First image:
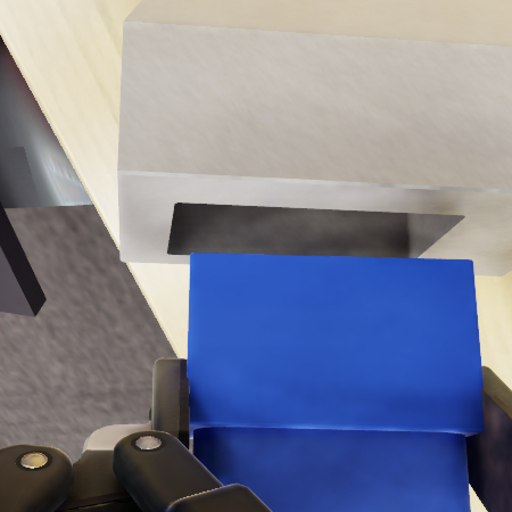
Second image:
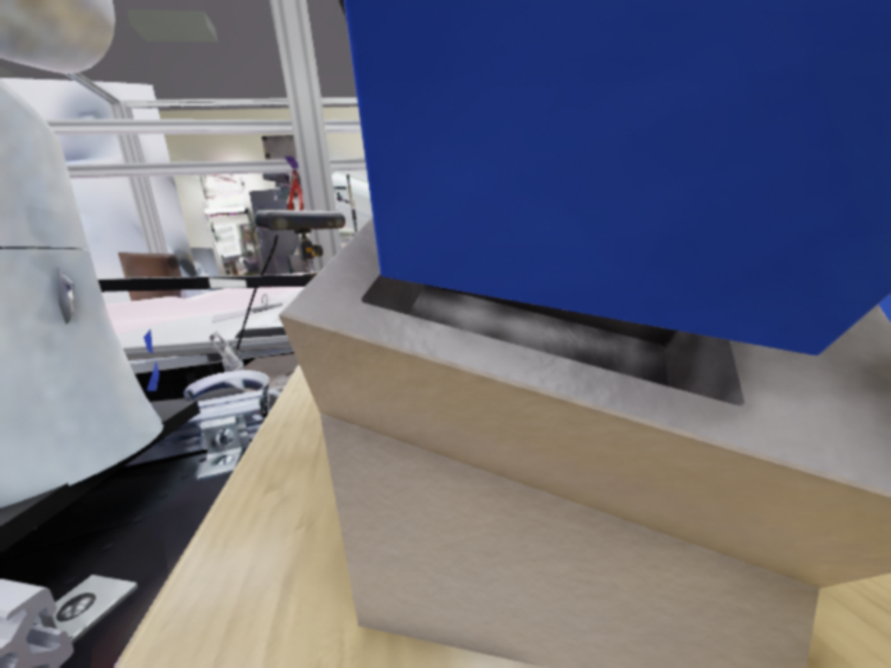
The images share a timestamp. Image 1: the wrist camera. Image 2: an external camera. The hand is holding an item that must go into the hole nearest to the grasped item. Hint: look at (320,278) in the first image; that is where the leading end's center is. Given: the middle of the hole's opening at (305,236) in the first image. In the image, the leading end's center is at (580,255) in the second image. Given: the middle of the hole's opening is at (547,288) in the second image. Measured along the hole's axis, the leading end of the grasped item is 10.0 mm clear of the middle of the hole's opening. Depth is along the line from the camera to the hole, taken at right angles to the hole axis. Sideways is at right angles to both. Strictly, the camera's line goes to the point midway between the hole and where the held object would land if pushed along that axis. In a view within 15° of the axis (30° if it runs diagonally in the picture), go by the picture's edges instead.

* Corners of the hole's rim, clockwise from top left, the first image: (174,202), (467,215), (410,264), (166,254)
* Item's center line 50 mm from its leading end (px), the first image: (324,489)
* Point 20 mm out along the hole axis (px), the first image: (307,315)
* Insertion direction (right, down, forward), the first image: [0.01, -0.97, 0.25]
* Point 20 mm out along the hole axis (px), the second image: (576,193)
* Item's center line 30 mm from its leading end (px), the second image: (653,38)
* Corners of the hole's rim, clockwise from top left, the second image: (425,215), (714,277), (746,407), (358,301)
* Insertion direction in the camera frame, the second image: [-0.03, 0.68, 0.74]
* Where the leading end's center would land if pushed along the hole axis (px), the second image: (564,297)
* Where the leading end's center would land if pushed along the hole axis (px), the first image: (318,239)
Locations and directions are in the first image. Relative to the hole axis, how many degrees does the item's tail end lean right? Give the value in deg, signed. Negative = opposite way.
-1
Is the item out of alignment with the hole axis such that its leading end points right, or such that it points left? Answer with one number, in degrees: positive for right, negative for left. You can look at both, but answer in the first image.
1
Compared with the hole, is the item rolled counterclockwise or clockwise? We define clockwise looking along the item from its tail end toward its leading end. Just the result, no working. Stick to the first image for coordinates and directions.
Counterclockwise
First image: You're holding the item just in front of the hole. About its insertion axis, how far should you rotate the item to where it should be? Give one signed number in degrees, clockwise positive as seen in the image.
+5°
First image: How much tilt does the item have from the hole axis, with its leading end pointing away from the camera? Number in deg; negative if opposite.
1
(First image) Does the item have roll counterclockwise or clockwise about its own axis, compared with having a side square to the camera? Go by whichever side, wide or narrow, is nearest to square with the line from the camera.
Clockwise
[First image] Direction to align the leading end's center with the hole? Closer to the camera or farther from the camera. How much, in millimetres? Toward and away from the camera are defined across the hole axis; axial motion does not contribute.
Closer, 2.4 mm
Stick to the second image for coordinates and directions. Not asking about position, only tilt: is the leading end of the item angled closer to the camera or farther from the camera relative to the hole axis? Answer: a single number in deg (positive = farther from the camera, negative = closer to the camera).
-1
